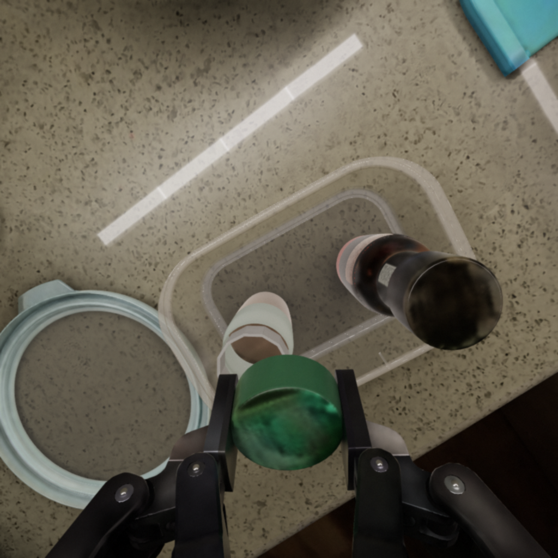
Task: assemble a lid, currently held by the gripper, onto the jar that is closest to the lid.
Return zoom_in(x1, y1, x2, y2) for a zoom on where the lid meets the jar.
zoom_in(140, 280, 400, 540)
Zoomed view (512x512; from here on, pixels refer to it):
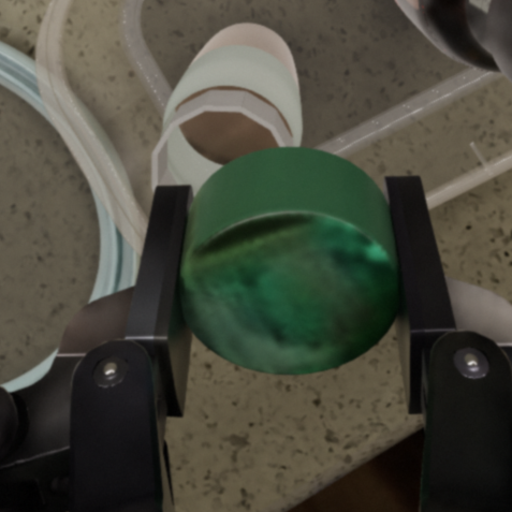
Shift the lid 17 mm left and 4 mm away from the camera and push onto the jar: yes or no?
No. Tilt the lid's rear end 3° left and 18° towards the camera, pivoting on its leading end. Then make that move, and push it straight on.
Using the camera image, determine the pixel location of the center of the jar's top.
(221, 174)
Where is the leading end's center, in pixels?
(289, 229)
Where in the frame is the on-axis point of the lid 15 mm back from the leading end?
(289, 289)
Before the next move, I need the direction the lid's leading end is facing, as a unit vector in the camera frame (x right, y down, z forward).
[0.02, -0.44, 0.90]
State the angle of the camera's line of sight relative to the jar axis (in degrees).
23°
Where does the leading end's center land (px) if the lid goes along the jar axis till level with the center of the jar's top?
(290, 167)
